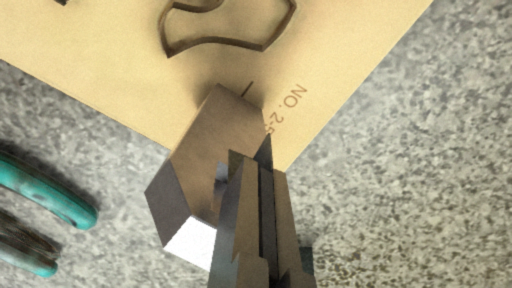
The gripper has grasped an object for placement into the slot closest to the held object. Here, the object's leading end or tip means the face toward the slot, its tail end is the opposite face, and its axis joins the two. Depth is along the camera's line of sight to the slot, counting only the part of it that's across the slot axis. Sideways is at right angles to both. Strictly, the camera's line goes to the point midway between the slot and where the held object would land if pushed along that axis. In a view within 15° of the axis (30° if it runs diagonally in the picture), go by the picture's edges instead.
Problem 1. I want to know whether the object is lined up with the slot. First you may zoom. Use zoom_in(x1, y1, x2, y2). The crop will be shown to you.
zoom_in(140, 110, 310, 280)
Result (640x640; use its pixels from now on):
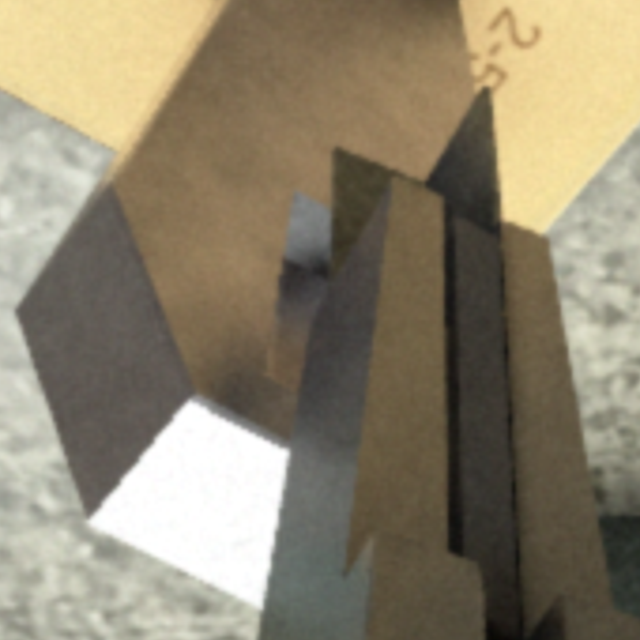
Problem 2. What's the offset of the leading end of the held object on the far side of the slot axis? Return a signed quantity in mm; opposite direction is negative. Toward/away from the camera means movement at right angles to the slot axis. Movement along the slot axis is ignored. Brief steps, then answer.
Leading end at (381, 255), slot at (333, 306)
Gap along the axis ≈ 11.5 mm
Pushed straight in, it lands at (307, 342)
Its miss has a component of 45.0 px nearer to the camera
Scale that way ≈ 6.57 px/mm
Offset = 45.0 / 6.57 = 6.8 mm
Final answer: -6.8
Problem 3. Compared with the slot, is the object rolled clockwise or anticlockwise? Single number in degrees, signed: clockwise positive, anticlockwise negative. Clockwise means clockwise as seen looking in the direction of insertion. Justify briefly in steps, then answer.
Across its leading end, its midline runs from (329, 235) to (432, 275)
Matched to the slot, that would run from (330, 234) to (432, 276)
So it's rolled about 2° anticlockwise
Final answer: -2
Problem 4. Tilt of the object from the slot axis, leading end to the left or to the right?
right
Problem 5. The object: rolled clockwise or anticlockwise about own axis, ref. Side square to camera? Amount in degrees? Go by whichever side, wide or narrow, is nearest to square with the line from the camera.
anticlockwise, 18 deg
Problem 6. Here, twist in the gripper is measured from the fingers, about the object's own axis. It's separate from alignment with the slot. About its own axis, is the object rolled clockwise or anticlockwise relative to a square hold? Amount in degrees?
anticlockwise, 1 deg
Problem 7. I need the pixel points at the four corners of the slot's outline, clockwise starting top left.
(294, 189), (393, 245), (376, 435), (264, 375)
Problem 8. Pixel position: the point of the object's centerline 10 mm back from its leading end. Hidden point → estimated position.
(435, 164)
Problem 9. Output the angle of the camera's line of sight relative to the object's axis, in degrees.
58 deg
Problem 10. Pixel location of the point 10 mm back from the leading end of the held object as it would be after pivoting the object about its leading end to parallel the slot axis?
(449, 175)
